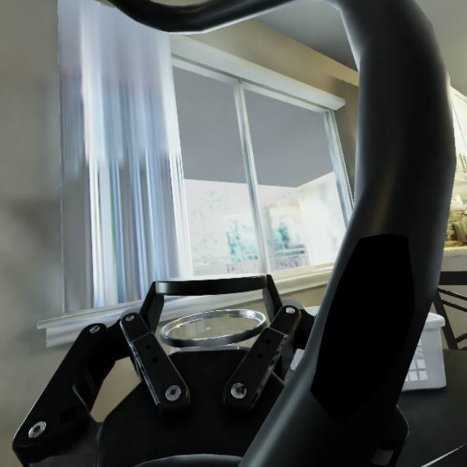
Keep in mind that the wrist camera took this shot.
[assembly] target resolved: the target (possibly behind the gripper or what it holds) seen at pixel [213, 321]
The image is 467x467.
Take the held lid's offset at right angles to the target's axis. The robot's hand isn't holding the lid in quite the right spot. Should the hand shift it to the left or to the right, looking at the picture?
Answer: It should shift it to the left.
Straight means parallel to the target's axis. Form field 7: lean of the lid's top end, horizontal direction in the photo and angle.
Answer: Right, 4°
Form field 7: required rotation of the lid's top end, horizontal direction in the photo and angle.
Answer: Left, 4°
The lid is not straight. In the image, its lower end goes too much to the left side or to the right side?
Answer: left
